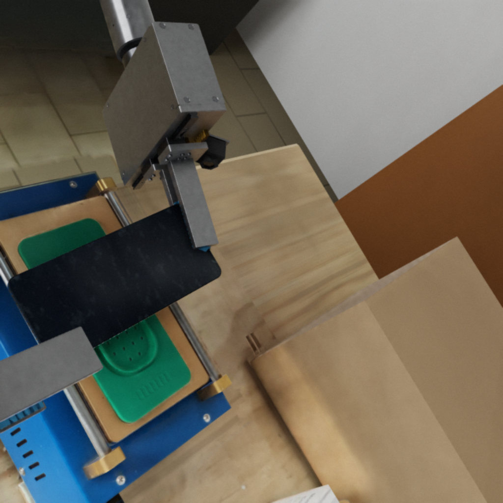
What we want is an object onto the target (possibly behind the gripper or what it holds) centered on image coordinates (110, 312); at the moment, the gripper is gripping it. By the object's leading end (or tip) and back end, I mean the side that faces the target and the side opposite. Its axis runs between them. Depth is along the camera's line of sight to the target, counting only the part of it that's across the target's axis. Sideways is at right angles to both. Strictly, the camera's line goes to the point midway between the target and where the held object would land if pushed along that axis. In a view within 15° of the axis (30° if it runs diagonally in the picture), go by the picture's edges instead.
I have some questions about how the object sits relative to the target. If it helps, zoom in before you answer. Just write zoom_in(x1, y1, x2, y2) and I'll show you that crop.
zoom_in(20, 130, 320, 430)
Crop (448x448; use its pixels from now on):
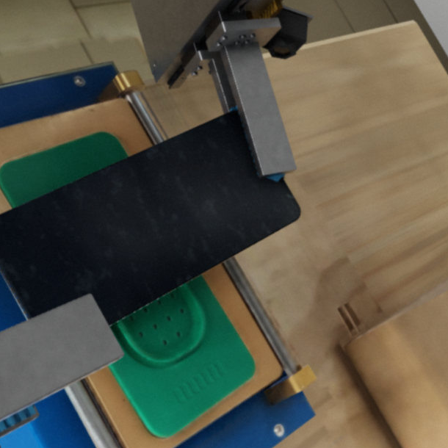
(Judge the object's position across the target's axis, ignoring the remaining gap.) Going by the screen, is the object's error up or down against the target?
The error is up on the screen.
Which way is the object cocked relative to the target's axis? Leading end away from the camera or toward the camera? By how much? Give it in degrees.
15° away
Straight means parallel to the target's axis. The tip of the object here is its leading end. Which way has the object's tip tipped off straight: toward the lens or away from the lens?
Away from the lens, by 15°.
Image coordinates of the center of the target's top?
(134, 273)
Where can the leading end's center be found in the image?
(153, 221)
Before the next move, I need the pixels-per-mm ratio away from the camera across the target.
1.5
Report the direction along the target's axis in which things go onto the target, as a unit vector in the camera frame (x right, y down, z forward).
[-0.62, 0.45, 0.64]
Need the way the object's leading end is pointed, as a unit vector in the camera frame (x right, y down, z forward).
[-0.48, 0.32, 0.82]
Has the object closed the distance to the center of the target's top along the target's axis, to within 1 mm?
No
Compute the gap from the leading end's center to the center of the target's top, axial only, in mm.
36
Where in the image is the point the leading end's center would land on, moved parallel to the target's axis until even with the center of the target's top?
(122, 248)
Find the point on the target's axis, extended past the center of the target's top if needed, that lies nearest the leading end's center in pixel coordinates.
(166, 247)
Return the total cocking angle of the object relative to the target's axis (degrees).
15
